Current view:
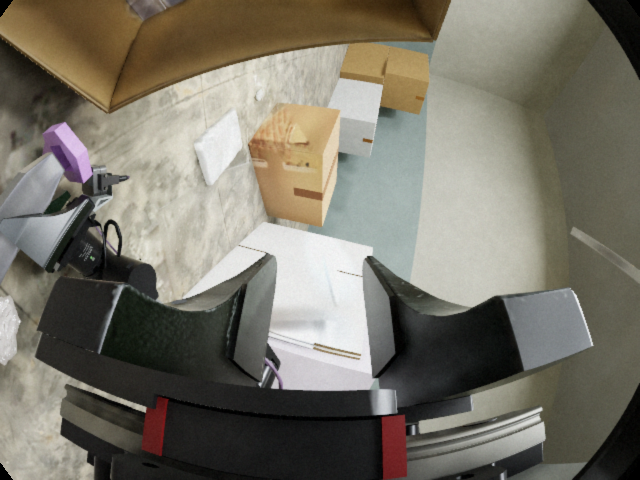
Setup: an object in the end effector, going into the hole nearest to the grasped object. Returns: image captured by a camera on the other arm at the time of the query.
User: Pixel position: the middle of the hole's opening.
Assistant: [61, 158]
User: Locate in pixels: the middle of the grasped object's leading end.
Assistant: [55, 161]
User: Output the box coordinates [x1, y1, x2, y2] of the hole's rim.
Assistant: [49, 145, 75, 171]
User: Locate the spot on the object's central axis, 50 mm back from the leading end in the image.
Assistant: [30, 192]
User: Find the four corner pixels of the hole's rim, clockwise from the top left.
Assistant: [49, 146], [60, 145], [75, 171], [63, 170]
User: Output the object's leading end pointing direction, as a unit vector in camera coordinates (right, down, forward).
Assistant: [0.28, -0.79, 0.54]
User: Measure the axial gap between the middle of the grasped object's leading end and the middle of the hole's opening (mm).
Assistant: 10 mm
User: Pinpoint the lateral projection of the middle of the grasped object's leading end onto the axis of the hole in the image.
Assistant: [56, 163]
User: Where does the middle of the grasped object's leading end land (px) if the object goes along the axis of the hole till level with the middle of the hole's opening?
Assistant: [60, 156]
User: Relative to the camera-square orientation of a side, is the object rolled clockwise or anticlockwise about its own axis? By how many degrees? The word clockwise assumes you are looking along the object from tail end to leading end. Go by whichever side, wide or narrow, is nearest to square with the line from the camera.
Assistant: clockwise, 14°
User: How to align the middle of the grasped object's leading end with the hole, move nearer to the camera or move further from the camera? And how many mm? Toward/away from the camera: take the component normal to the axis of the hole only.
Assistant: Unclear from this view: probably between 2 mm nearer and 16 mm further. I'd look again from closer, or from another side.
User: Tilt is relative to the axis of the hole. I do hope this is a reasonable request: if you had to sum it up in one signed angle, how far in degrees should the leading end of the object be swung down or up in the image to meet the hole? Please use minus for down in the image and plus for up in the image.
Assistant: -4°
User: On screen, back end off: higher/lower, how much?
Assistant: Lower, 4°
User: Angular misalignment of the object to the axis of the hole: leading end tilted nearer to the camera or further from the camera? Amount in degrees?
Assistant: nearer, 3°
